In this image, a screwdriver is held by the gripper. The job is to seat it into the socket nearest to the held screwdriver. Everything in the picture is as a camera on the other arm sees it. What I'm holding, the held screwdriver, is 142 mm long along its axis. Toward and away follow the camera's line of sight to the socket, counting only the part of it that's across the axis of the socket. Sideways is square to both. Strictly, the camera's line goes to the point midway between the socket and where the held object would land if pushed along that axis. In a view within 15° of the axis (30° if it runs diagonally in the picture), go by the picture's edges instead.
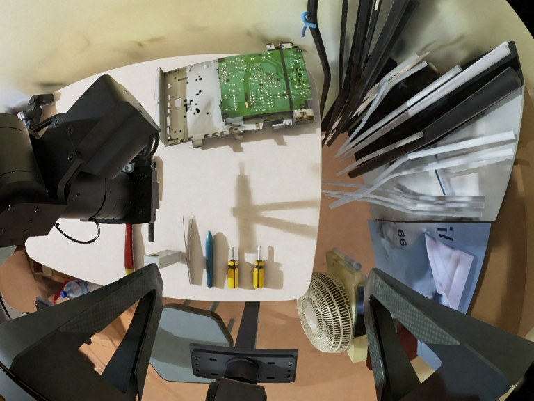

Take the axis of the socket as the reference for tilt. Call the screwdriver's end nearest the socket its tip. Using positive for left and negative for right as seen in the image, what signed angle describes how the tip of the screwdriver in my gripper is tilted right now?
-2°
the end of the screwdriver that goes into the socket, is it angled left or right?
right
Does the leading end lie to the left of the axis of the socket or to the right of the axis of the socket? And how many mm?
Left, 5.8 mm
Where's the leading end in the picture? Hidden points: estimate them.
(151, 241)
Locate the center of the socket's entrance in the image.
(155, 255)
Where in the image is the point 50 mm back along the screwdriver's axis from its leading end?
(150, 209)
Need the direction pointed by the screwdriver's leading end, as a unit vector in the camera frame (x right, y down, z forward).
[0.01, 1.00, -0.05]
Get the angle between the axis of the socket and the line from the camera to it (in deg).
78°
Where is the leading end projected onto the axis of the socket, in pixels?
(155, 241)
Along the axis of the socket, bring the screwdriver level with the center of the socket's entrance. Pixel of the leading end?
(151, 256)
